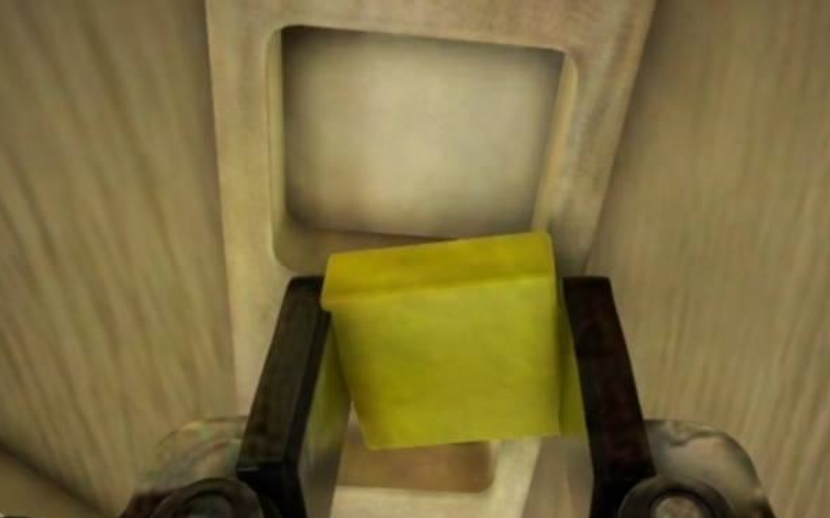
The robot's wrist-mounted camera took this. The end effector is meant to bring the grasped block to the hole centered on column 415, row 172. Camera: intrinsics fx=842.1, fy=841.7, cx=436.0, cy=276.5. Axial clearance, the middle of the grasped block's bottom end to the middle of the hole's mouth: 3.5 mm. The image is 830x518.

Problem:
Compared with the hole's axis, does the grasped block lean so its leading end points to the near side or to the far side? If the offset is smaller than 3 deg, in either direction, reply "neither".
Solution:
neither

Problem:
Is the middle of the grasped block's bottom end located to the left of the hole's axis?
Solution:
no

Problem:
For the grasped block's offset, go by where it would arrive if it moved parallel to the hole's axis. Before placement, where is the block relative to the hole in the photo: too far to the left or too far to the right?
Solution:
It's too far to the right.

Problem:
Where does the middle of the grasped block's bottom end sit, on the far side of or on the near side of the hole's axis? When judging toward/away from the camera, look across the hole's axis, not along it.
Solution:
far side

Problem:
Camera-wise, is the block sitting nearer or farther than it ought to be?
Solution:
farther

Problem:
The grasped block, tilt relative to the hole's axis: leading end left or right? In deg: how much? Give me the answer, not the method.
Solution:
right, 2 deg

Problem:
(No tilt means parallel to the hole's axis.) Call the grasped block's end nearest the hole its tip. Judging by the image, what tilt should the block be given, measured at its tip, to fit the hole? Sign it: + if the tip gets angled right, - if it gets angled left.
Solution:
-2°

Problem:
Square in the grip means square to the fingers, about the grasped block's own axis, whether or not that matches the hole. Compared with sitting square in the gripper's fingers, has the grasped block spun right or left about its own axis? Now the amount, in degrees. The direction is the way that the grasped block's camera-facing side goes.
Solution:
left, 7 deg

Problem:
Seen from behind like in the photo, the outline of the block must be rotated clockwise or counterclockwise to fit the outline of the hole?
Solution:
clockwise

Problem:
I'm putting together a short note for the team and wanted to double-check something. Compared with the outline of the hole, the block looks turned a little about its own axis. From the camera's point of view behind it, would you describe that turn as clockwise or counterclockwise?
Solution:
Counterclockwise
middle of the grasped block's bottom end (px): (453, 322)
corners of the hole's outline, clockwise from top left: (265, 21), (587, 52), (533, 291), (272, 271)
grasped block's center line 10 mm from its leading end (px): (452, 369)
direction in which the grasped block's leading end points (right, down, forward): [0.03, -0.63, 0.78]
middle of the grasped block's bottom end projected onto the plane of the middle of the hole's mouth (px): (452, 306)
